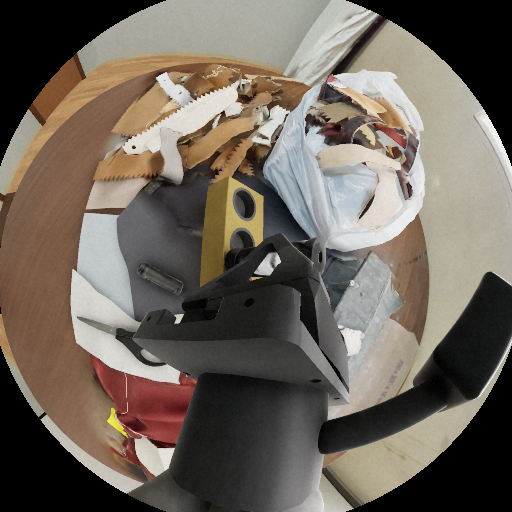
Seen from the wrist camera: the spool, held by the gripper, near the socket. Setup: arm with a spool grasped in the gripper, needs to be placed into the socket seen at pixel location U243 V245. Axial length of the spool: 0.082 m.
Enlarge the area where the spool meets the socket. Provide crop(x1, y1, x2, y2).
crop(180, 160, 370, 350)
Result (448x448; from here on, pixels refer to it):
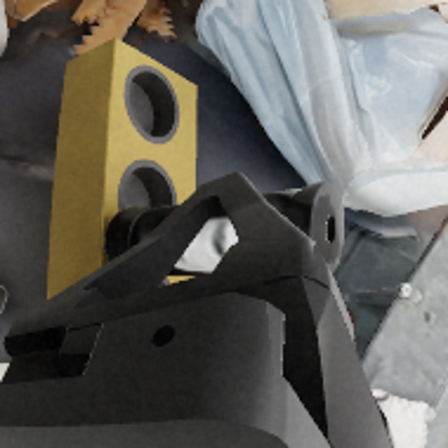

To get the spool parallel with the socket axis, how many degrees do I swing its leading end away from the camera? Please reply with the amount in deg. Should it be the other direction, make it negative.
-4

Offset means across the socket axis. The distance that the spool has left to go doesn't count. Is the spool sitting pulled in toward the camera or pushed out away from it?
Pulled in toward the camera, 17.8 mm.
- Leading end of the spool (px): (131, 243)
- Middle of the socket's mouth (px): (149, 202)
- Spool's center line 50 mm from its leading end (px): (237, 236)
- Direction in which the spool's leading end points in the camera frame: [-0.74, 0.07, 0.67]
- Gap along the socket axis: 3.7 mm
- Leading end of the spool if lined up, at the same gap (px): (156, 201)
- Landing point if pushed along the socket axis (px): (124, 243)
